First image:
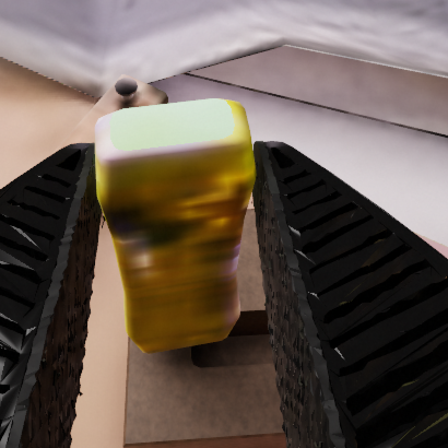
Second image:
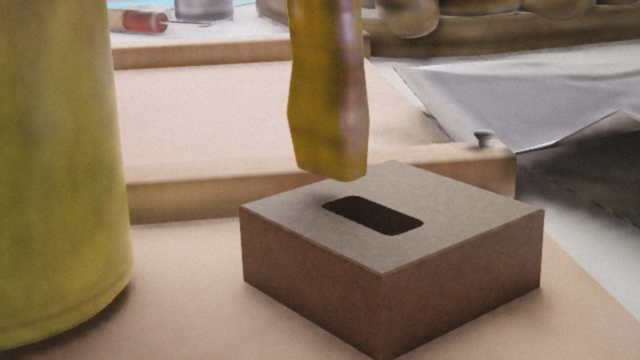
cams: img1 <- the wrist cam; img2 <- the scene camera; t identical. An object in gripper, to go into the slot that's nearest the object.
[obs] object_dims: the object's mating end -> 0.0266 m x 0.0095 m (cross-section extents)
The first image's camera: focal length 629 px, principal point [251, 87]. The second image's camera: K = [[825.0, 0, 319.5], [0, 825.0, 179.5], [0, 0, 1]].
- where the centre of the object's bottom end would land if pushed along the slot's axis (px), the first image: [184, 341]
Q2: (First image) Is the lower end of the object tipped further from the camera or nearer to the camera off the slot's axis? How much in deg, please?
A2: further, 4.1°
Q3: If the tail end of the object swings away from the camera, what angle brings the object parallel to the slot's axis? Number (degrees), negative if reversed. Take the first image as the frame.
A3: 4.1
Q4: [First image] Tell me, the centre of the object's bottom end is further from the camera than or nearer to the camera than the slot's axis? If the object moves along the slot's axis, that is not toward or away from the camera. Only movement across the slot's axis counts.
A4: nearer
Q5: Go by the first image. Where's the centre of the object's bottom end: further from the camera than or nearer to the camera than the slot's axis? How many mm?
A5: nearer, 2 mm
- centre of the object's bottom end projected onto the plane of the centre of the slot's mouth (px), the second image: [332, 198]
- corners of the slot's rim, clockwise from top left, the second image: [317, 205], [353, 193], [428, 223], [391, 237]
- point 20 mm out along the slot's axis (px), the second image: [370, 146]
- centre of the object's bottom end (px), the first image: [183, 330]
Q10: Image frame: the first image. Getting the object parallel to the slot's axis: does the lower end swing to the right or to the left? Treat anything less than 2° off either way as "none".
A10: none
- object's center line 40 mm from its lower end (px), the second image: [320, 40]
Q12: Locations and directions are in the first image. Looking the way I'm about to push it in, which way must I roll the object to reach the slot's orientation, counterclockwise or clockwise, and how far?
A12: Clockwise, 6.9°.
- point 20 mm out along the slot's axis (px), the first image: [253, 308]
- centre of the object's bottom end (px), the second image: [331, 173]
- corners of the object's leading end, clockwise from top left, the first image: [137, 321], [223, 306], [229, 340], [141, 356]
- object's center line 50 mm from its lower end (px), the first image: [179, 256]
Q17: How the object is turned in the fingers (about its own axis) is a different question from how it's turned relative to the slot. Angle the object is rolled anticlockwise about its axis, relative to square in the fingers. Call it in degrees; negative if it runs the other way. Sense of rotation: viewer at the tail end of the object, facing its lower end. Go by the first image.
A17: 7.0
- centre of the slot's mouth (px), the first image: [249, 337]
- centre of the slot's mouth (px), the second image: [371, 214]
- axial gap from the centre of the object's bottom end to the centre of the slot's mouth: 8 mm
